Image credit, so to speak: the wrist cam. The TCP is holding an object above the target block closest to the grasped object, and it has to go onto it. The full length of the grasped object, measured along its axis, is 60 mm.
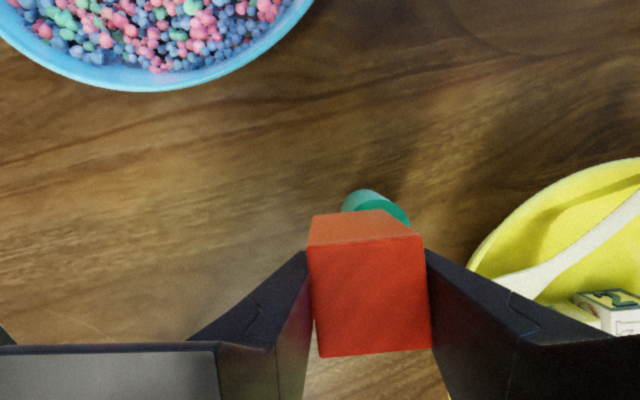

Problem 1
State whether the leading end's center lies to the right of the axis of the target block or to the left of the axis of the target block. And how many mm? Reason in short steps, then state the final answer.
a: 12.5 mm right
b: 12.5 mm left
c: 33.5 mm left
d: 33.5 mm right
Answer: Leading end at [352, 247], target block at [378, 230]
Gap along the axis ≈ 12.8 mm
Pushed straight on, it lands at [349, 240]
Its miss has a component of 28.2 px left
Scale that way ≈ 2.26 px/mm
Offset = 28.2 / 2.26 = 12.5 mm
So: b
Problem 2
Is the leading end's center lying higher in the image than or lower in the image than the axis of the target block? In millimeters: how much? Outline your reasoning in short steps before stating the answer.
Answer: Leading end at [352, 247], target block at [378, 230]
Gap along the axis ≈ 12.8 mm
Pushed straight on, it lands at [349, 240]
Its miss has a component of 10.1 px toward the bottom of the picture
Scale that way ≈ 2.23 px/mm
Offset = 10.1 / 2.23 = 4.5 mm
So: Lower, 4.5 mm
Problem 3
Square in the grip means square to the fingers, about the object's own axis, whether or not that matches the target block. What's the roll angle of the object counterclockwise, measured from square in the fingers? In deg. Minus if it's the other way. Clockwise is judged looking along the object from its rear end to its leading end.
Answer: 6
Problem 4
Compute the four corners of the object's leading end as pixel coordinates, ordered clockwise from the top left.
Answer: [312, 215], [383, 206], [391, 278], [321, 286]
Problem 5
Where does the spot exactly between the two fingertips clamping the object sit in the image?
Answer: [358, 266]
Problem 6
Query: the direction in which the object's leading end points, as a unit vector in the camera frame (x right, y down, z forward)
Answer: [0.01, -0.08, 1.00]
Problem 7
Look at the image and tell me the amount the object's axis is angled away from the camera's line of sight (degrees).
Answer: 13°
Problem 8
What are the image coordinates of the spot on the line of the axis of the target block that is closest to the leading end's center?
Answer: [382, 236]
